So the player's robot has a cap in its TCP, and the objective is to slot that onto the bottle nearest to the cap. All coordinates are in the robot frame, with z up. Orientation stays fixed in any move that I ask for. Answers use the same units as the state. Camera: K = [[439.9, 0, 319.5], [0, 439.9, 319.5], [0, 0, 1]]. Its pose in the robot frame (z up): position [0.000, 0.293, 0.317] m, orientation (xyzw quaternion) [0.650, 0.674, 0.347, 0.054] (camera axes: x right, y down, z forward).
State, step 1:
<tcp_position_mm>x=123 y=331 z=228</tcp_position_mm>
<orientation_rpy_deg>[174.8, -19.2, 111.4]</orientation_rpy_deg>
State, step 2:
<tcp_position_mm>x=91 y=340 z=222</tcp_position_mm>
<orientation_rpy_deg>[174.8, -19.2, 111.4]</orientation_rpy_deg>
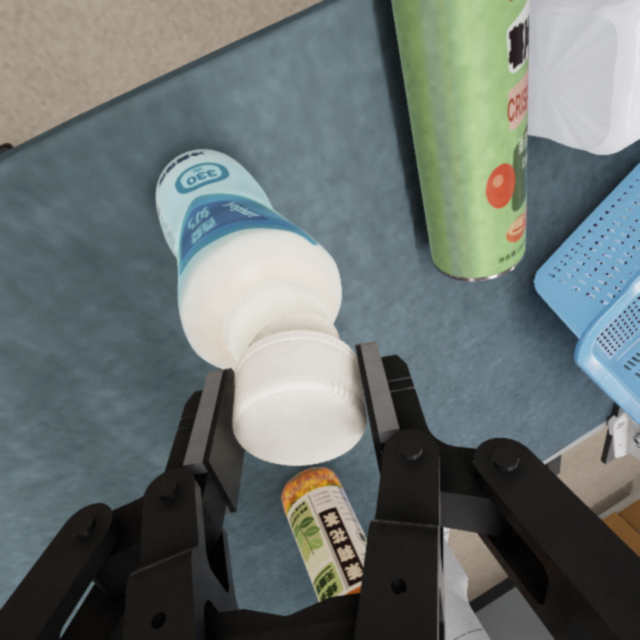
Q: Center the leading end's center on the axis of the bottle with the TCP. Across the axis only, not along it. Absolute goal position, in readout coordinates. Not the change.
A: x=91 y=342 z=222
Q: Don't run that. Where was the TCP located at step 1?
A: x=123 y=331 z=228
